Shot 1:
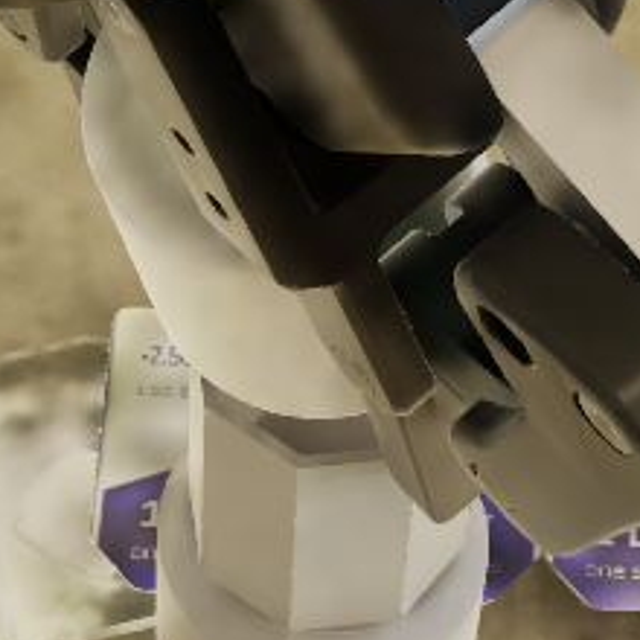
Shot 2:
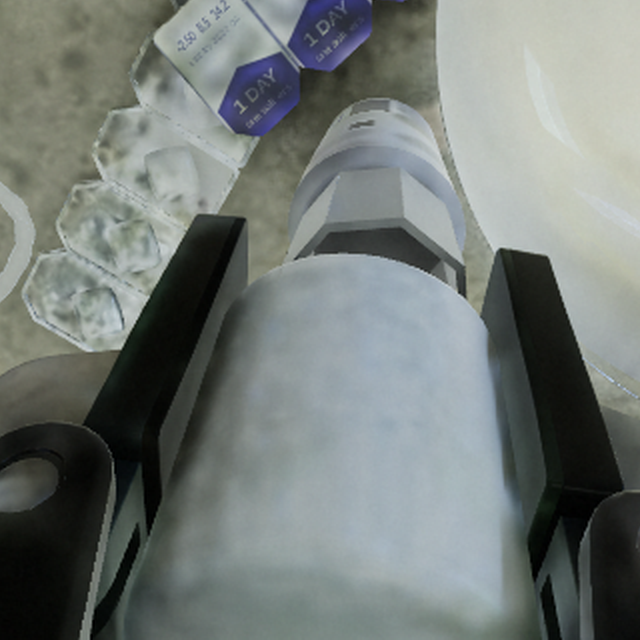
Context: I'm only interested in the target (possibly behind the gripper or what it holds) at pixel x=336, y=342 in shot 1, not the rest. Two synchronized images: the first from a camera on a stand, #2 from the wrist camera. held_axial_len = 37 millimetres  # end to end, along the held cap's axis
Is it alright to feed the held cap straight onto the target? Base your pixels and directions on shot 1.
Not yet. Tilt the held cap's tail end 11 degrees right and 10 degrees away from the camera, pivoting on its leading end. Move the held cap 1.4 mm right. Then guide it straight on.
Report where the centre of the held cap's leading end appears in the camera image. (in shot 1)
(328, 256)
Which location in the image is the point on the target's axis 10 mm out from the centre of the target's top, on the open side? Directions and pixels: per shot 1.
(340, 285)
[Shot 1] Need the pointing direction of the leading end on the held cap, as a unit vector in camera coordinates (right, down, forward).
[0.18, 0.43, 0.88]
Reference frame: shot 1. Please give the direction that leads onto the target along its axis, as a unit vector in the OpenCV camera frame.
[-0.02, 0.58, 0.81]
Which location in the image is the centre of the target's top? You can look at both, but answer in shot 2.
(372, 310)
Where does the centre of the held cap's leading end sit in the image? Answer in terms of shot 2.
(357, 356)
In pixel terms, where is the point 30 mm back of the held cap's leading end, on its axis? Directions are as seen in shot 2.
(329, 603)
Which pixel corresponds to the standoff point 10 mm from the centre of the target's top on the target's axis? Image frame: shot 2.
(370, 342)
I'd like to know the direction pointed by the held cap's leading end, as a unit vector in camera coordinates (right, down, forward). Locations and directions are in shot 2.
[0.08, -0.45, 0.89]
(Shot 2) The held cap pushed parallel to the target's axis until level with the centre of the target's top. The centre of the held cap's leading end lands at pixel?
(361, 311)
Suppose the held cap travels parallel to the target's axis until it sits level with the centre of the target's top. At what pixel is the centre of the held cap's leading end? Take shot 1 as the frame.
(323, 333)
